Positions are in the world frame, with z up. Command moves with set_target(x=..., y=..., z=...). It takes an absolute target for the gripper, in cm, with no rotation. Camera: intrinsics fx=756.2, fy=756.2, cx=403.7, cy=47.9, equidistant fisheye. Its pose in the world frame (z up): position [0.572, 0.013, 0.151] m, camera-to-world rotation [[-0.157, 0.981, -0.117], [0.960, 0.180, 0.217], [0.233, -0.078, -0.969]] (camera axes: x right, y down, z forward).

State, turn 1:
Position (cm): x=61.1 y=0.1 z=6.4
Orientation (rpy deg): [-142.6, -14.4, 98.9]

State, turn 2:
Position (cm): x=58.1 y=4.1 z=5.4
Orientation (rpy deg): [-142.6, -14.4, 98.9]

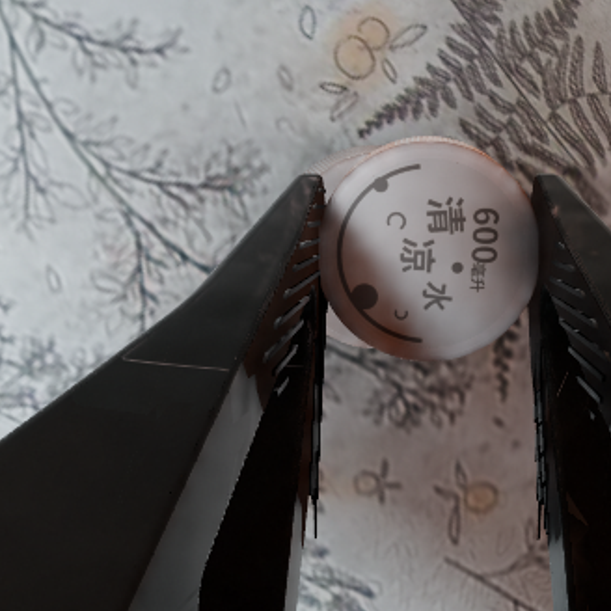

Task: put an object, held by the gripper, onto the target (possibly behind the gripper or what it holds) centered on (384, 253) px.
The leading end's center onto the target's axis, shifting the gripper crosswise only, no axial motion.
set_target(x=58.9, y=4.3, z=5.4)
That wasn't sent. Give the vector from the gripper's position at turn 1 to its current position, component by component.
x=-3.0 y=4.0 z=-1.0
